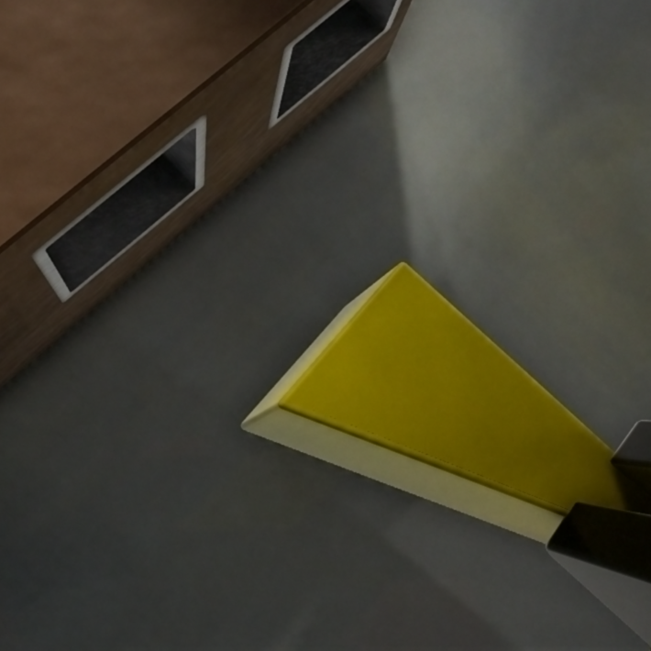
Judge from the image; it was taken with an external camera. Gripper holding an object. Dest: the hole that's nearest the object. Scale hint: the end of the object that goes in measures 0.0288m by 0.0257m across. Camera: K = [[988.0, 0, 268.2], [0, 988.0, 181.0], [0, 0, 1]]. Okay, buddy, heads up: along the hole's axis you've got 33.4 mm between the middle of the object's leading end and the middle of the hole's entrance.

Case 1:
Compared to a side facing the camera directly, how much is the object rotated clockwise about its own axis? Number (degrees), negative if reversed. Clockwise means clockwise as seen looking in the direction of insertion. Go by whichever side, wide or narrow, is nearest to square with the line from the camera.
+17
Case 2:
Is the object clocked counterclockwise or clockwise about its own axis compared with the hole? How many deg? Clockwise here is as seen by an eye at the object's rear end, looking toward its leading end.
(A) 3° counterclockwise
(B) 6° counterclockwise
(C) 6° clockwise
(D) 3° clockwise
C
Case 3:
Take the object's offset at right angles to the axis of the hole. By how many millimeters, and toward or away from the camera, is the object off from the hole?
7 mm toward the camera.
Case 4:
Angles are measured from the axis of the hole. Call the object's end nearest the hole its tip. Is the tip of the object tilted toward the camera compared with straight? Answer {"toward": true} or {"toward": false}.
{"toward": true}
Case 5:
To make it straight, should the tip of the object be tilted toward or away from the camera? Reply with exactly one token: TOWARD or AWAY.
AWAY
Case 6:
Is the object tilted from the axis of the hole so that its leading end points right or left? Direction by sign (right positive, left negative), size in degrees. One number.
-4
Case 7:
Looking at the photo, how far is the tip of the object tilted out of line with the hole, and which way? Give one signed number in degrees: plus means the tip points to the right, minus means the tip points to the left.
-4°
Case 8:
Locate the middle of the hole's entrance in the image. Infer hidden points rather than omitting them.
(129, 215)
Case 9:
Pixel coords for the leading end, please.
(316, 347)
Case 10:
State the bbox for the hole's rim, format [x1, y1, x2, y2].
[44, 125, 196, 293]
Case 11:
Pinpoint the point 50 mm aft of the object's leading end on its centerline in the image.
(591, 605)
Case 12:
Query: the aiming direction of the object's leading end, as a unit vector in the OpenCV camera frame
[-0.73, -0.68, 0.09]
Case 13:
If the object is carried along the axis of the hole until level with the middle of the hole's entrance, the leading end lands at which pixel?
(157, 175)
